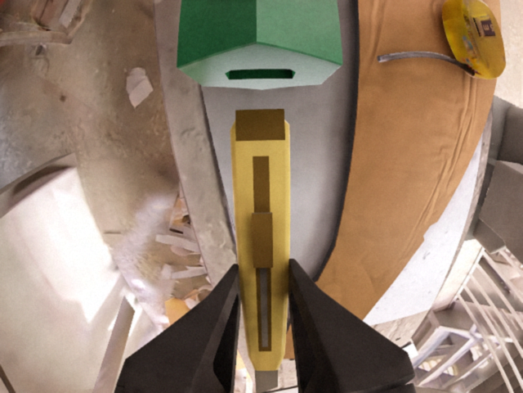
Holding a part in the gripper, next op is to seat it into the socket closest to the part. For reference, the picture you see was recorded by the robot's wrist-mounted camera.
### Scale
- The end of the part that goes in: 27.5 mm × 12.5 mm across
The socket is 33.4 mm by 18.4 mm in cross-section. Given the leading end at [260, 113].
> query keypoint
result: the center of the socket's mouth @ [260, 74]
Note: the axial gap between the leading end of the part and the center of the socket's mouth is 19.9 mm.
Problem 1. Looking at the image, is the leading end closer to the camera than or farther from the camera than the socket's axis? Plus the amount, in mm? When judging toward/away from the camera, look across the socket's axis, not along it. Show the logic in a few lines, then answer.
Leading end at [260, 113], socket at [260, 74]
Gap along the axis ≈ 19.9 mm
Pushed straight in, it lands at [259, 73]
Its miss has a component of 0.8 px closer to the camera
Scale that way ≈ 0.53 px/mm
Offset = 0.8 / 0.53 = 1.5 mm
Answer: closer, 1.5 mm
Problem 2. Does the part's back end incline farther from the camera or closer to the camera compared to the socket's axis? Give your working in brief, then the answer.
If it were straight, the part would be seen about 84° from end-on
It's seen about 74° from end-on
Its back end leans 84 - 74 = 10° closer to the camera, so its leading end points farther from the camera
Answer: closer
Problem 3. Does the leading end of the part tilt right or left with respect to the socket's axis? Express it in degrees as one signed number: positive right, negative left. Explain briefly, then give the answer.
Leading end at [260, 113]
50 mm back along its center line: [262, 217]
If it were straight, that would be at [261, 213]
The difference has a component of 1.1 px right
At about 2.03 px/mm, that's 1.1 / 2.03 = 0.5 mm
Its back end leans asin(0.5 / 50) = 1° that way, so its leading end points left
Answer: -1
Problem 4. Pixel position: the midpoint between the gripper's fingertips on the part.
[263, 270]
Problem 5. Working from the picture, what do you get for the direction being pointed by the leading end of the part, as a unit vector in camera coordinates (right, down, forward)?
[-0.02, -1.00, -0.08]
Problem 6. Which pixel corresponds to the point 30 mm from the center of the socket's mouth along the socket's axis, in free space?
[260, 133]
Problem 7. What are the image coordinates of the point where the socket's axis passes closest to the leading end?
[260, 113]
